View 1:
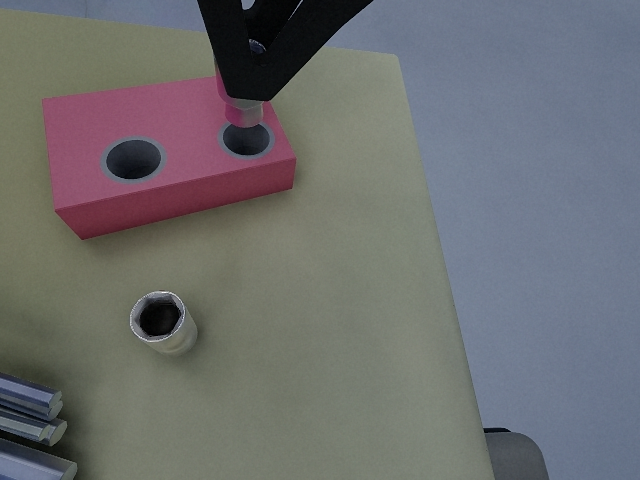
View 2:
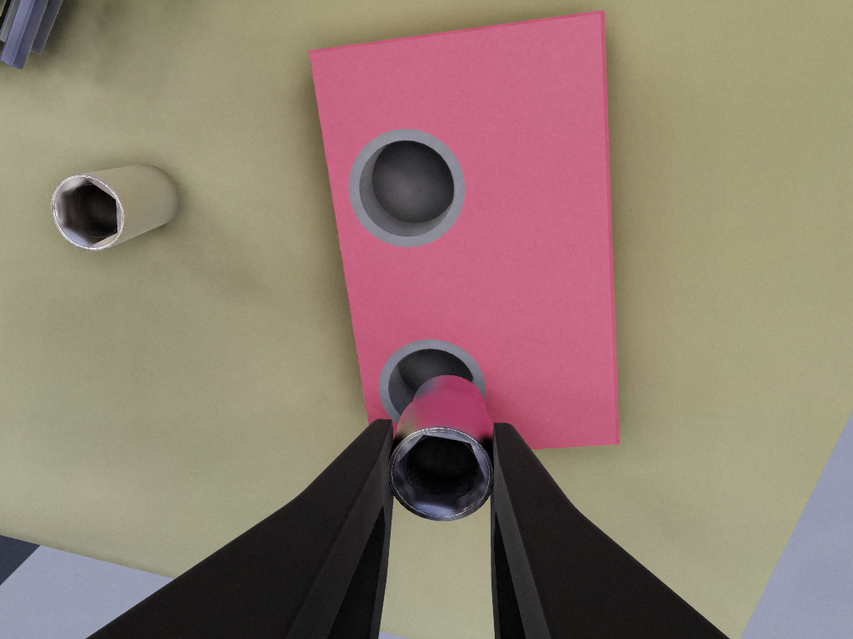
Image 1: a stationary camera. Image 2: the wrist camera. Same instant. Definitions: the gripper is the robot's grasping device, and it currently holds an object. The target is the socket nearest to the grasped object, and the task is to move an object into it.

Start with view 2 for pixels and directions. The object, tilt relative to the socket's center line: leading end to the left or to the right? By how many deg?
0°
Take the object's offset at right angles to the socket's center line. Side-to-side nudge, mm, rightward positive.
-4 mm
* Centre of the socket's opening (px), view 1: (246, 137)
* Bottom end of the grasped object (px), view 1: (244, 114)
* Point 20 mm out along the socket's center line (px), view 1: (244, 96)
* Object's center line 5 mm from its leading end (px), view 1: (243, 103)
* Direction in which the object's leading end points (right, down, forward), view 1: [-0.15, 0.46, 0.87]
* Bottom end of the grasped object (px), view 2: (448, 408)
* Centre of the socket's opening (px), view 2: (431, 389)
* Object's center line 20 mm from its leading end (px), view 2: (442, 460)
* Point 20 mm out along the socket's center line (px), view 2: (422, 435)
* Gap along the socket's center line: 8 mm
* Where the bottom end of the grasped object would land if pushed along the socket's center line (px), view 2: (451, 390)
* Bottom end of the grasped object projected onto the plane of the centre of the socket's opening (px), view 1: (244, 130)
